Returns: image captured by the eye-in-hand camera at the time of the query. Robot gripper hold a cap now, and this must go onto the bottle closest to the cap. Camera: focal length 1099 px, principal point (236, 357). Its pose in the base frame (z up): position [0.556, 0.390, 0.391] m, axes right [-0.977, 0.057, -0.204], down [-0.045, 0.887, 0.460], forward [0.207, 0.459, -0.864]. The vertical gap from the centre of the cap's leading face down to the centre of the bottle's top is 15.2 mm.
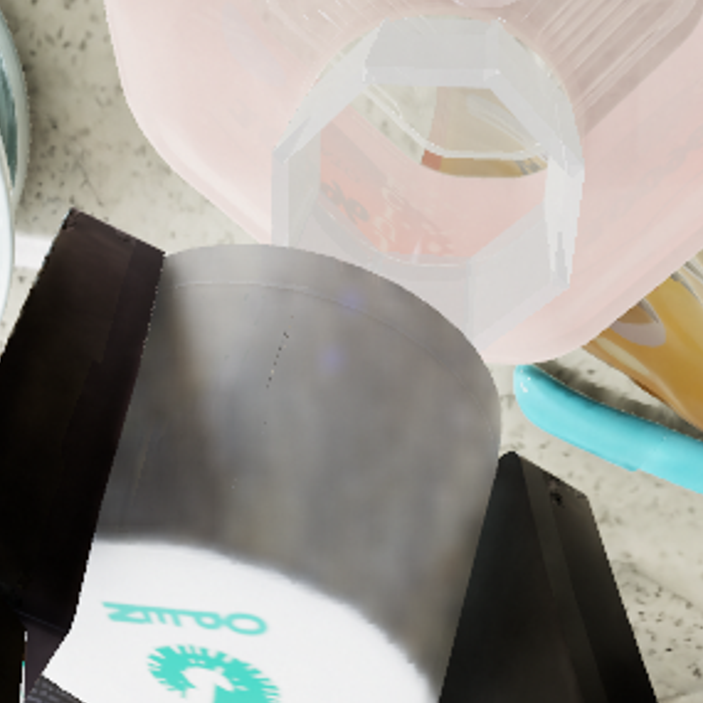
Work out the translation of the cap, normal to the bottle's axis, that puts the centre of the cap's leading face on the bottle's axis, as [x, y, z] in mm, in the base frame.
[-9.1, -9.3, 0.0]

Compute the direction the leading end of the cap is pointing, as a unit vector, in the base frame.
[-0.08, -0.34, -0.94]

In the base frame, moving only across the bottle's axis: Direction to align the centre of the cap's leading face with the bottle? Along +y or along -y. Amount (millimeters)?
9.3 mm -y

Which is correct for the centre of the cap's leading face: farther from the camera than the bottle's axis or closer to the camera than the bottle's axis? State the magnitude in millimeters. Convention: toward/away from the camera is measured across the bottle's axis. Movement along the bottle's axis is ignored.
11.2 mm farther

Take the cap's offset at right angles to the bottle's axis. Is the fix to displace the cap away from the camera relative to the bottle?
No

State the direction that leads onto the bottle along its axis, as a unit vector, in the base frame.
[0.00, 0.00, -1.00]

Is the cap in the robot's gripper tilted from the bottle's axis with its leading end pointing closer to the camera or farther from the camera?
closer

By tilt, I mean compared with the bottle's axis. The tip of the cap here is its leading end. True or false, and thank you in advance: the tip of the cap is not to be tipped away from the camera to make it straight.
False

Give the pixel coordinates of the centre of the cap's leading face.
(287, 398)

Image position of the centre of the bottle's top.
(419, 220)

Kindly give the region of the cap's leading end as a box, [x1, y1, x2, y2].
[87, 240, 502, 520]

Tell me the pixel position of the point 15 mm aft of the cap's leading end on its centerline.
(240, 561)

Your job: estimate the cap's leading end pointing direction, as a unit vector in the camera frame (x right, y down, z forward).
[0.25, -0.73, 0.64]

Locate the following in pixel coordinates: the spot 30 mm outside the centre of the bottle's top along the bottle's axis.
(389, 393)

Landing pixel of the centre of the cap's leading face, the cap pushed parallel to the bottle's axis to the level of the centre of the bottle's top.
(315, 315)
